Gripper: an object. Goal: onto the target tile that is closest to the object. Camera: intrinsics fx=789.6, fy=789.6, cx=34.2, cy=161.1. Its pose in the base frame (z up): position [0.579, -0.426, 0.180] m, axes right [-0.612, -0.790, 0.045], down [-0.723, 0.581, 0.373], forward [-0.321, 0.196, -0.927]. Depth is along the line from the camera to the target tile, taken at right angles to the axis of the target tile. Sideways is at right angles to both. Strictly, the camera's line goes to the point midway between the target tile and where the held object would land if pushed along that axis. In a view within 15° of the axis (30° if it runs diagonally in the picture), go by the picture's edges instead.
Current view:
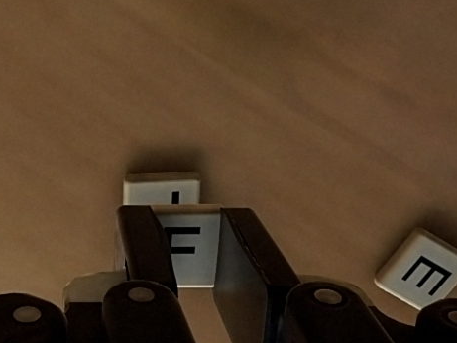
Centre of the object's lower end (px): (178, 242)
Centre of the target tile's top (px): (162, 213)
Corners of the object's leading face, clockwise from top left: (137, 202), (224, 202), (218, 280), (133, 280)
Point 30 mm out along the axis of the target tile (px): (190, 274)
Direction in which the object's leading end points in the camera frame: [0.00, -0.35, 0.94]
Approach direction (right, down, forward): [-0.04, -0.37, 0.93]
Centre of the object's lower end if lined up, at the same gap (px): (183, 259)
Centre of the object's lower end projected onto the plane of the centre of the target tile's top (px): (158, 197)
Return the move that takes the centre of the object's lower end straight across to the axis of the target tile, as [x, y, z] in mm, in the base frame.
[-4.2, 1.5, 0.0]
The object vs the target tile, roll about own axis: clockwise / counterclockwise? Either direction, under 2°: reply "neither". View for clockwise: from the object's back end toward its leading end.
neither
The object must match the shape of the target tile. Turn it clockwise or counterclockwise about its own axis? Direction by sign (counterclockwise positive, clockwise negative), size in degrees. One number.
1
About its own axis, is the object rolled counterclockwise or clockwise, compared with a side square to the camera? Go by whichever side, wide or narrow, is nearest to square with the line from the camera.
Clockwise
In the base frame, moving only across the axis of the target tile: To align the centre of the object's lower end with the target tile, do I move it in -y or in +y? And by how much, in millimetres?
+y, 1.5 mm
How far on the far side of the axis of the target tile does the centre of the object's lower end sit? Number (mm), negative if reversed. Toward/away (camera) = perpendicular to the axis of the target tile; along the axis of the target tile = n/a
-4.4
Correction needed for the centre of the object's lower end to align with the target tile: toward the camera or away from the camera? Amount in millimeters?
Away, 4.4 mm
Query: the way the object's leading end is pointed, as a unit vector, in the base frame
[-0.05, -0.02, -1.00]
